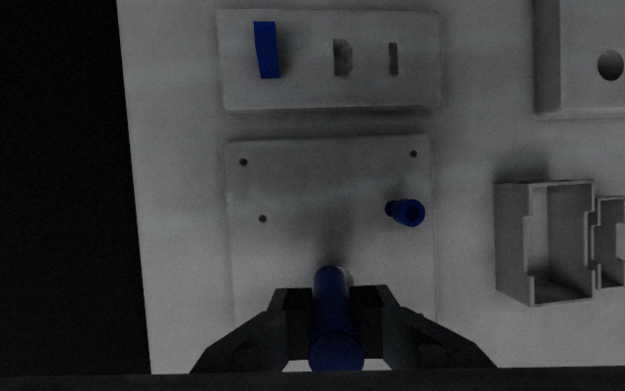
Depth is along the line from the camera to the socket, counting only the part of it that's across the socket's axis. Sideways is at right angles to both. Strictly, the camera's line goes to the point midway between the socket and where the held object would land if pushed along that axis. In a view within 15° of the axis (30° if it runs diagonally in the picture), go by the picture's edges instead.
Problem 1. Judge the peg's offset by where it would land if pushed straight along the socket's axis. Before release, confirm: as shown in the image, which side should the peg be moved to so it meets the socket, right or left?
Right
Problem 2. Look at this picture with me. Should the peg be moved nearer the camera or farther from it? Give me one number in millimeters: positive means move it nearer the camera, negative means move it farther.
-5.3 mm
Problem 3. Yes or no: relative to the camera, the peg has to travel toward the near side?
No
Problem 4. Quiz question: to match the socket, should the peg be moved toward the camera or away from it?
Away from it
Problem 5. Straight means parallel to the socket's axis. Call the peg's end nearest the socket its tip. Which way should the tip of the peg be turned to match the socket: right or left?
Left
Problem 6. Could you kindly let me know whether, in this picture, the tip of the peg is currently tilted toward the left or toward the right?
The tip is tilted toward the right.
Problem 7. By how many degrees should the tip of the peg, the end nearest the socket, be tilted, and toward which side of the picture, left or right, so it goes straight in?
7° to the left
